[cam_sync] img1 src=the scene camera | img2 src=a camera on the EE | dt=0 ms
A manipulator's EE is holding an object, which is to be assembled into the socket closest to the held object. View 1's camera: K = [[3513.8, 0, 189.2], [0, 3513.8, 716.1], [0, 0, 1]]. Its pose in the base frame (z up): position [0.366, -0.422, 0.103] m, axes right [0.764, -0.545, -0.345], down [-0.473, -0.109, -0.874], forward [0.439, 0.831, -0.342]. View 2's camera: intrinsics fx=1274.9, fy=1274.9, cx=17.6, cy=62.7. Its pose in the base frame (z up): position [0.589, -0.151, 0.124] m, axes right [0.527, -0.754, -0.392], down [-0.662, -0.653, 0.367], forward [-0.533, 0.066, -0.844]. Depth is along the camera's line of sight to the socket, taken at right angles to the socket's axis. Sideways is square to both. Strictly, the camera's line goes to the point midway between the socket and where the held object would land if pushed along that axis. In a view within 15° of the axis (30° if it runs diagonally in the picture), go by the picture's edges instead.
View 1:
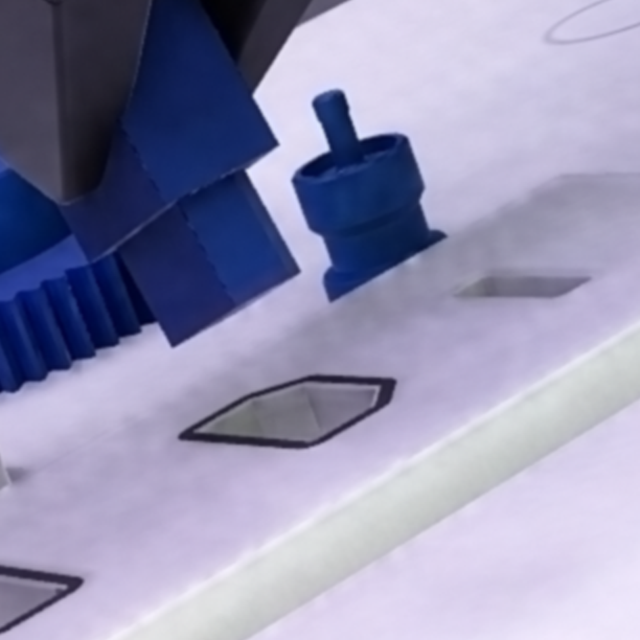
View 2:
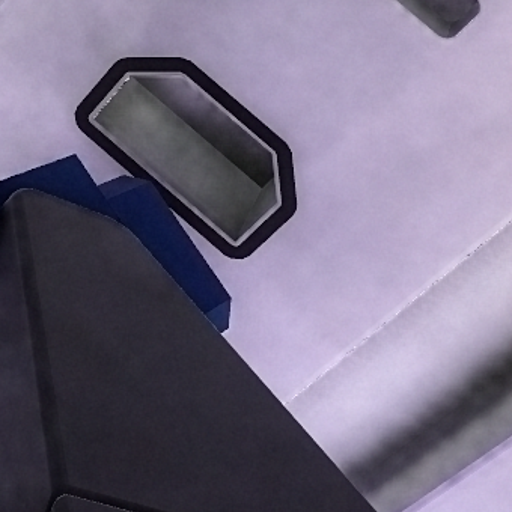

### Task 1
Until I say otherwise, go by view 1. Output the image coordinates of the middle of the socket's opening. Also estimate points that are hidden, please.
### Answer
(297, 409)
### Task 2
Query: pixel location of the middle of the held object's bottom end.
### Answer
(239, 308)
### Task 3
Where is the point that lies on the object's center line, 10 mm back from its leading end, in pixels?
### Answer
(183, 208)
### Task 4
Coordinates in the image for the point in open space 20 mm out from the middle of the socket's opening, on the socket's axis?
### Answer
(221, 205)
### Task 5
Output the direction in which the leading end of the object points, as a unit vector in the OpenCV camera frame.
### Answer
[0.49, 0.87, 0.07]
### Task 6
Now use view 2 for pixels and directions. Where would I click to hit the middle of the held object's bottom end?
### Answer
(161, 260)
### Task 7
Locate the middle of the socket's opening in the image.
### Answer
(193, 148)
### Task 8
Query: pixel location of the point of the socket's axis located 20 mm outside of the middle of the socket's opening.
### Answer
(128, 248)
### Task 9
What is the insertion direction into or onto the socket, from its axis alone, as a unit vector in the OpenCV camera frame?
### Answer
[0.39, -0.37, 0.84]
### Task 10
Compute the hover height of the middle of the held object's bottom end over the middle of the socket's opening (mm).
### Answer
12.0
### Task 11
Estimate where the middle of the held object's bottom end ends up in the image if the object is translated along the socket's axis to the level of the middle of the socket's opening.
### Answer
(197, 200)
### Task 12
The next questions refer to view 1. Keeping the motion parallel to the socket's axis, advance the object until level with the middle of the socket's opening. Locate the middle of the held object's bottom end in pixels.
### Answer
(285, 432)
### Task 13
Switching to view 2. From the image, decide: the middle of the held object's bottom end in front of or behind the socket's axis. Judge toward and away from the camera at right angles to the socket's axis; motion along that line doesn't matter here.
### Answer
behind
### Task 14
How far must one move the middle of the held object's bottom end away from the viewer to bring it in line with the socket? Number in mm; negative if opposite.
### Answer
-4.9
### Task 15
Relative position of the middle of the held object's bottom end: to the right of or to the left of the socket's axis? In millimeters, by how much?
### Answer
2.9 mm right
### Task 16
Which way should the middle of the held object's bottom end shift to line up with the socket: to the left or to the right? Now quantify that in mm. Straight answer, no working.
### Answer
2.9 mm left
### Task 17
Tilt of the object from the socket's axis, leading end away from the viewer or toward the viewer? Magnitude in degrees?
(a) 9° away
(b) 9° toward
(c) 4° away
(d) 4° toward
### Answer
c
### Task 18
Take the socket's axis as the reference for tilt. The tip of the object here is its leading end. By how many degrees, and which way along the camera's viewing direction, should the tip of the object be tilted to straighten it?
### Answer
4° toward the camera
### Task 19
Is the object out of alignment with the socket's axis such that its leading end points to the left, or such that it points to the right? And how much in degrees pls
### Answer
17° right
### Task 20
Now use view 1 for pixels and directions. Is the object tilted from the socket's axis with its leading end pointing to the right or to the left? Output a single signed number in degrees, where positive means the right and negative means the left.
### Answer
9
